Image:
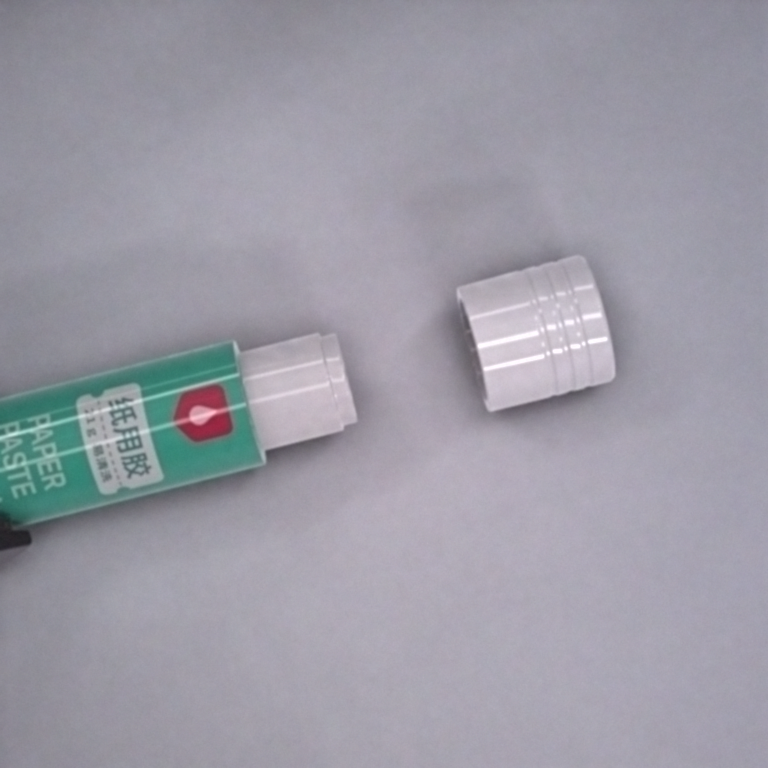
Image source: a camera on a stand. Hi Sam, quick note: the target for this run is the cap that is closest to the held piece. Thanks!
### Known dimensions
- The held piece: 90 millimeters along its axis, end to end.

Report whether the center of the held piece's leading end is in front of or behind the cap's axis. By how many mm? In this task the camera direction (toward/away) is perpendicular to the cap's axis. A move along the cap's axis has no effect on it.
Can't tell exactly from this view: somewhere between 6 mm in front and 8 mm behind. A closer look or another angle would help.

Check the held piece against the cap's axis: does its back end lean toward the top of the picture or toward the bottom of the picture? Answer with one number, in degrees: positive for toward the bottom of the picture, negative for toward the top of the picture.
0

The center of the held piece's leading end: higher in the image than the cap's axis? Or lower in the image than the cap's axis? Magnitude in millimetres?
1 mm higher

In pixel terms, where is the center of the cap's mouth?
(473, 349)

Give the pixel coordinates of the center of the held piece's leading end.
(346, 377)

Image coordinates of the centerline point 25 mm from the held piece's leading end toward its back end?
(221, 409)

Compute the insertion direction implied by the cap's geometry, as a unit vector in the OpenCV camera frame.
[0.97, -0.25, 0.02]

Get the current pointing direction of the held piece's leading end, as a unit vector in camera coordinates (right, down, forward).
[0.97, -0.25, 0.00]

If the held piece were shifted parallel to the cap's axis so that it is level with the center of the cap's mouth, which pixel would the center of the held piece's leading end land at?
(472, 344)
